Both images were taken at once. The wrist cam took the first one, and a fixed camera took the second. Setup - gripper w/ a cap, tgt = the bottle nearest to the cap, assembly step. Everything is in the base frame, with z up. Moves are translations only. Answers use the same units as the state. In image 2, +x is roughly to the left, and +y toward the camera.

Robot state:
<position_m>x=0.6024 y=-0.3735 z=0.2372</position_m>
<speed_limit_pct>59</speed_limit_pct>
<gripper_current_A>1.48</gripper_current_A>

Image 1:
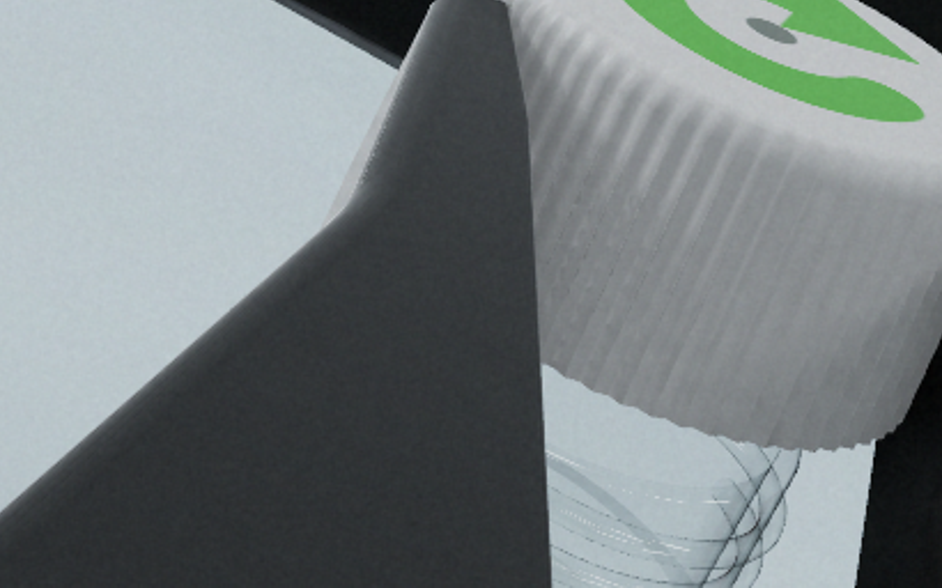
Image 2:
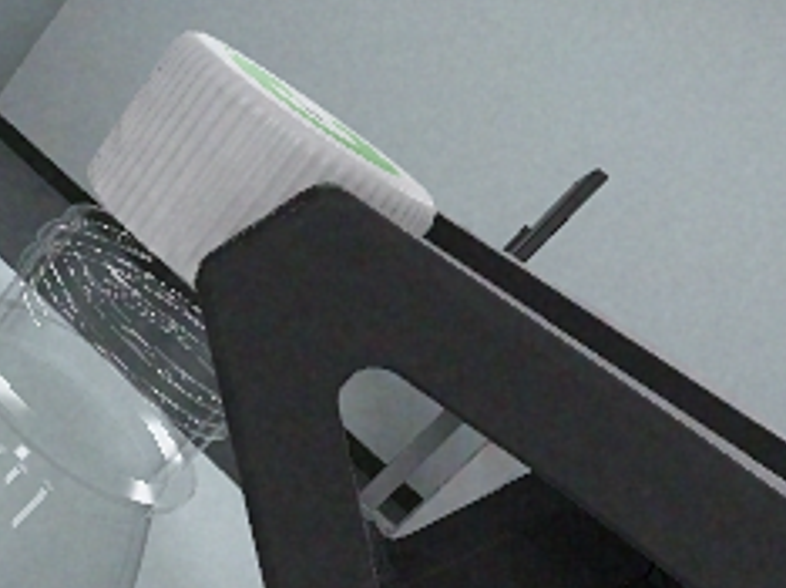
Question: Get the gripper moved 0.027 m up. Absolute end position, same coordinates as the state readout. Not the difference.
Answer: x=0.6024 y=-0.3735 z=0.2642
